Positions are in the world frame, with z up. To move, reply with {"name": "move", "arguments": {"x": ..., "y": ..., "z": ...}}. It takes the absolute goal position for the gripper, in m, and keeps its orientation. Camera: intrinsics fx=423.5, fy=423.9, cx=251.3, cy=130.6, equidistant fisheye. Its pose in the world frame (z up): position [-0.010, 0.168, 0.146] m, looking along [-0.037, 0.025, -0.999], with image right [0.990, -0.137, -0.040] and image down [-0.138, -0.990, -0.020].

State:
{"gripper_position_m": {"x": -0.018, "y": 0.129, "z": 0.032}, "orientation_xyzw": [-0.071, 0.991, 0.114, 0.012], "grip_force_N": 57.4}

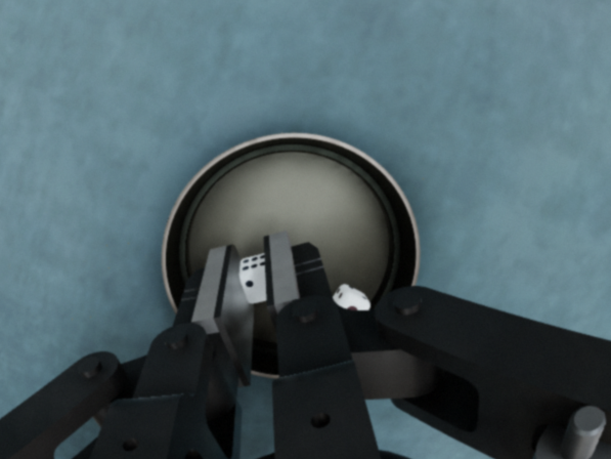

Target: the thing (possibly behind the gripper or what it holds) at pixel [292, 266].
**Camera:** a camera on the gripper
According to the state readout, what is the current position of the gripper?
{"x": -0.018, "y": 0.129, "z": 0.032}
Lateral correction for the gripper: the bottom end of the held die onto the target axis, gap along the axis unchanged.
{"name": "move", "arguments": {"x": -0.008, "y": 0.127, "z": 0.032}}
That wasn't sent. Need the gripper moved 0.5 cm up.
{"name": "move", "arguments": {"x": -0.018, "y": 0.129, "z": 0.037}}
